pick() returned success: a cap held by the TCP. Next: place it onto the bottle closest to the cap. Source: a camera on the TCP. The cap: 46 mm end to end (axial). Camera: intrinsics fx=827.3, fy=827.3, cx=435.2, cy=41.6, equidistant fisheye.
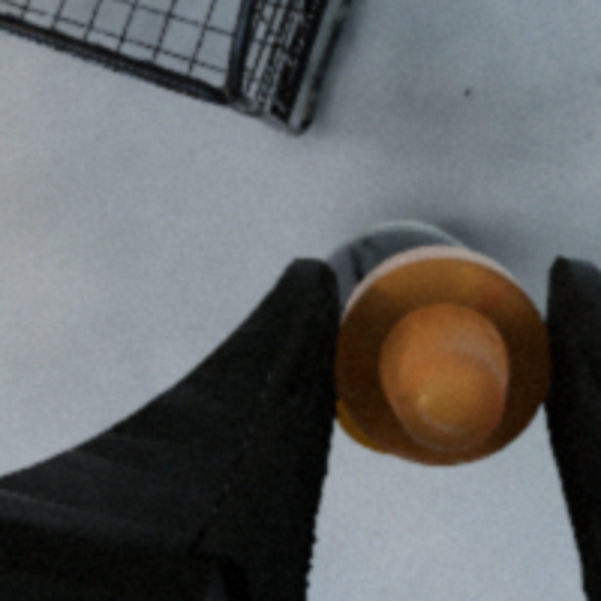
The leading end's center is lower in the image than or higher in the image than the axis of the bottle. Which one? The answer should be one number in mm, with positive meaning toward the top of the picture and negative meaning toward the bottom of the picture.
11.0
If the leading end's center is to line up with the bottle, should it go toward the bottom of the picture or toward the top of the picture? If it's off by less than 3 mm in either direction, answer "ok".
down
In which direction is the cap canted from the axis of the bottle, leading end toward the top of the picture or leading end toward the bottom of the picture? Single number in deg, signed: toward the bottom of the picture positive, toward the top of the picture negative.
1
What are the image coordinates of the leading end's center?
(439, 343)
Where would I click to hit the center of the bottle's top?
(398, 389)
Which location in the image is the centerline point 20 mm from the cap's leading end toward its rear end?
(444, 366)
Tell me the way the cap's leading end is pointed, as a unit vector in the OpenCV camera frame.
[-0.02, 0.21, 0.98]
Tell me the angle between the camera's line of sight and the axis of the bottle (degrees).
13
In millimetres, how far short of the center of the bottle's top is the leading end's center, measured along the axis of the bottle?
Unclear from nearly end-on: probably 12 to 28 mm. A side view would help.
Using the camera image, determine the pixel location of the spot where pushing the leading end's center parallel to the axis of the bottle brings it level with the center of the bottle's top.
(436, 329)
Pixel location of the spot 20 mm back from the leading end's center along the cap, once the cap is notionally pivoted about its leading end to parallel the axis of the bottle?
(445, 367)
